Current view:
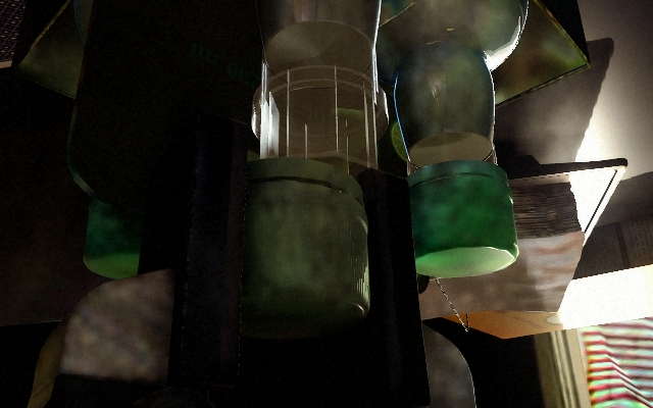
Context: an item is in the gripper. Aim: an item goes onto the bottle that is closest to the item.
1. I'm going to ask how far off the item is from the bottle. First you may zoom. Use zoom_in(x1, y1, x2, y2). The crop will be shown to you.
zoom_in(120, 58, 470, 408)
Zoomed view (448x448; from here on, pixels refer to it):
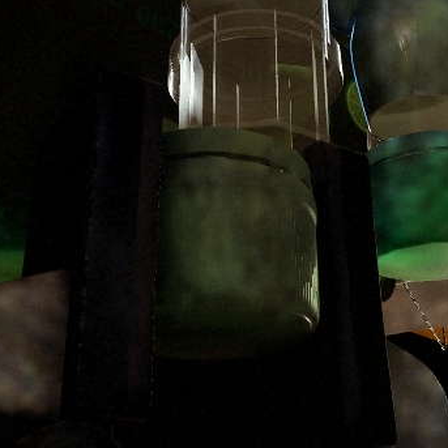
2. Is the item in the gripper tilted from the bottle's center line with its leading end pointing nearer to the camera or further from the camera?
Further
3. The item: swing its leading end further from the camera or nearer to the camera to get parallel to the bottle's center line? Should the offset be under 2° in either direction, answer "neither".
Nearer
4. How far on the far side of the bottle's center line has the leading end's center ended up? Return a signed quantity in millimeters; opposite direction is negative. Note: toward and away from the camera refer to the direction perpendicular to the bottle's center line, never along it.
-3.5
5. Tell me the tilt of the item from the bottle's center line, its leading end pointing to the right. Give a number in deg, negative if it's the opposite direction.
-0.5
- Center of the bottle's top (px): (256, 155)
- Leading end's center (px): (210, 178)
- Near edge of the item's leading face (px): (207, 125)
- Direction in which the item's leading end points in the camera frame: [-0.03, -0.89, 0.46]
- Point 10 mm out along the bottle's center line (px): (257, 226)
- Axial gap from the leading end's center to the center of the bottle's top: 4.9 mm
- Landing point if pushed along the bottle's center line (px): (211, 143)
